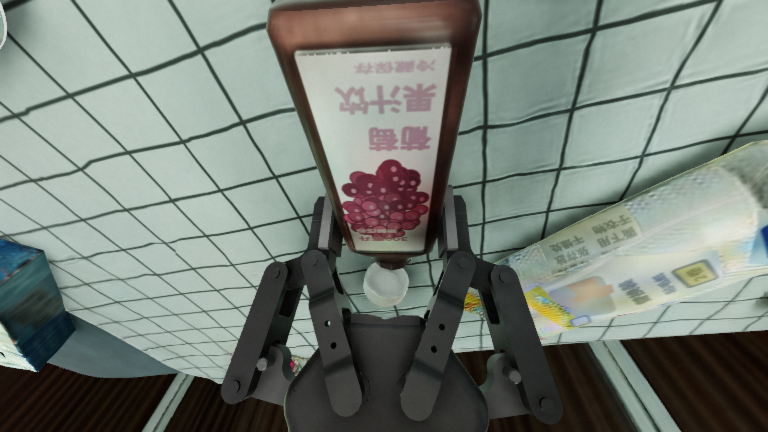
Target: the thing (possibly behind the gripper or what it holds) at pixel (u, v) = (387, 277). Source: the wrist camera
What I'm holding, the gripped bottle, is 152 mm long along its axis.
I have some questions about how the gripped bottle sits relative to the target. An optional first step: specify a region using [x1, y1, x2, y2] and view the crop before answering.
[270, 40, 540, 310]
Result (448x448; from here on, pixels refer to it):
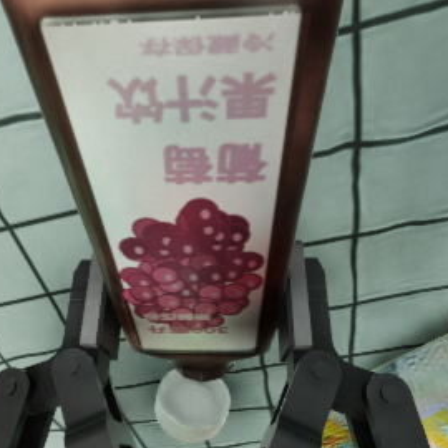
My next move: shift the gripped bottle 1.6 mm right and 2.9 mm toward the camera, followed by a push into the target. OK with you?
Not yet. Tilt the gripped bottle's tail end 9° right and 16° away from the camera, pivoting on its leading end. Then make that move, and push it straight in.
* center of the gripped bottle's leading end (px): (203, 350)
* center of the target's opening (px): (194, 394)
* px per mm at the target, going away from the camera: 1.6
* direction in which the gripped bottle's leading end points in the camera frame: [0.06, 0.60, 0.80]
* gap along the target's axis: 29.9 mm
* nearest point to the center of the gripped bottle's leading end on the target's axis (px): (205, 356)
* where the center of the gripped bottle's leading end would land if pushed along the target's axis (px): (192, 389)
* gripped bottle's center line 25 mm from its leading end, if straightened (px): (214, 311)
